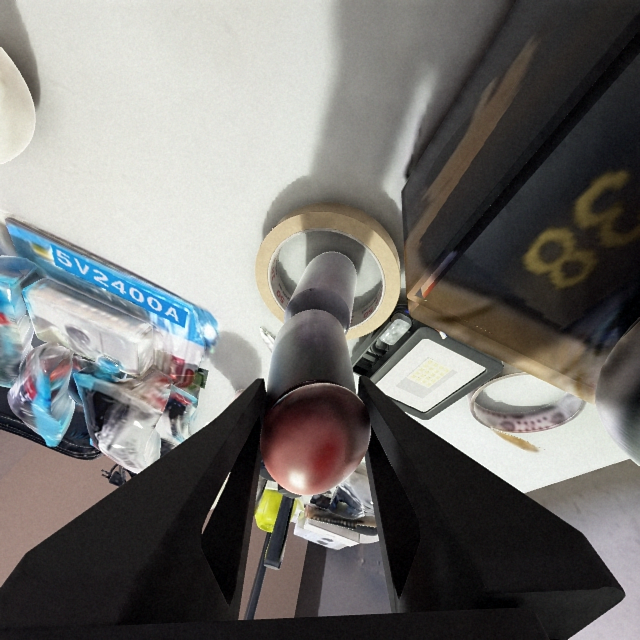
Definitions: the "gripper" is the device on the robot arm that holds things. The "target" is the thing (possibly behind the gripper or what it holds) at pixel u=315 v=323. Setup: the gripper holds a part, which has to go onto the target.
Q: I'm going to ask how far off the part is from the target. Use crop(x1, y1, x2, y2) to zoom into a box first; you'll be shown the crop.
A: crop(110, 230, 400, 520)
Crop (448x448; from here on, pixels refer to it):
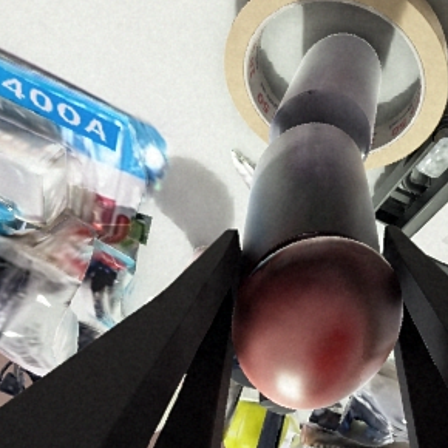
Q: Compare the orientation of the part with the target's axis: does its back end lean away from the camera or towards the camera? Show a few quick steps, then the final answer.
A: If it were straight, the part would be seen about 47° from end-on
It's seen about 28° from end-on
Its back end leans 47 - 28 = 19° towards the camera, so its leading end points away from the camera
Final answer: towards
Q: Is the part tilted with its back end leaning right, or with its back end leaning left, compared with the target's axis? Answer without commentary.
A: right
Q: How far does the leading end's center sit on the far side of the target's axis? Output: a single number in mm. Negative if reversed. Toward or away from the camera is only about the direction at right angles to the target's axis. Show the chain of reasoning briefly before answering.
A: Leading end at x=307, y=186, target at x=317, y=144
Gap along the axis ≈ 17.4 mm
Pushed straight on, it lands at x=317, y=155
Its miss has a component of 10.2 px away from the camera
Scale that way ≈ 1.95 px/mm
Offset = 10.2 / 1.95 = 5.2 mm
Final answer: 5.2
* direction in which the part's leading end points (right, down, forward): [-0.05, -0.37, 0.93]
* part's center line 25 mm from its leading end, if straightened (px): x=290, y=242
